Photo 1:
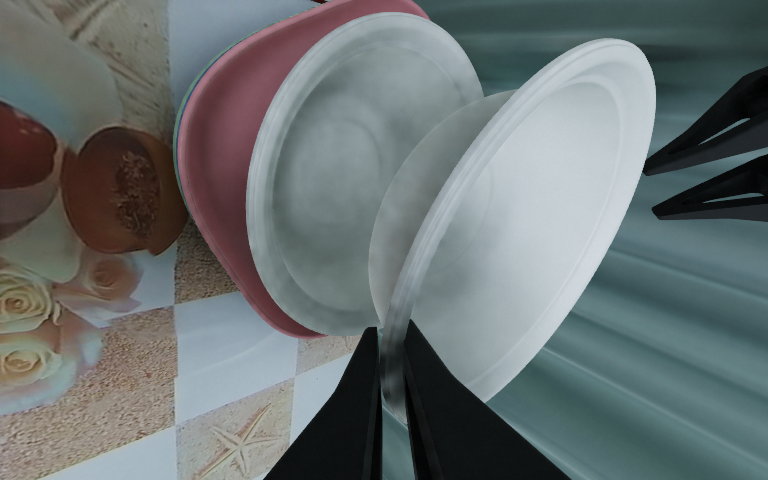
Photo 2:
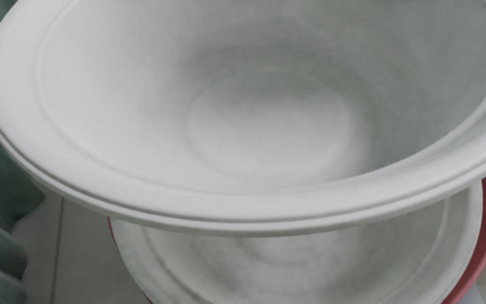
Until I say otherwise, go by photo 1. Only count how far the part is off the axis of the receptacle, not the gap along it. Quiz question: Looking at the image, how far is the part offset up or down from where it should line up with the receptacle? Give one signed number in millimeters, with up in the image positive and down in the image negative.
-1.4 mm

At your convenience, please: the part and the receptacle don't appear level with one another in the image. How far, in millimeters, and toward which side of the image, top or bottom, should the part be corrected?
Toward the top, 1.4 mm

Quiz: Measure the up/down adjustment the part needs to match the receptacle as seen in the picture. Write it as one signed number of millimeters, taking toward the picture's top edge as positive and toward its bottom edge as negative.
+1.4 mm

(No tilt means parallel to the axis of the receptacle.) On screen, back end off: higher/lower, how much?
Lower, 8°

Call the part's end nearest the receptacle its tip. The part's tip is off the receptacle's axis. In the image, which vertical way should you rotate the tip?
Down

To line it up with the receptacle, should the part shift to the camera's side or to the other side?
the camera's side

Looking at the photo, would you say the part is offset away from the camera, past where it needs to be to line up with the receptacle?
Yes
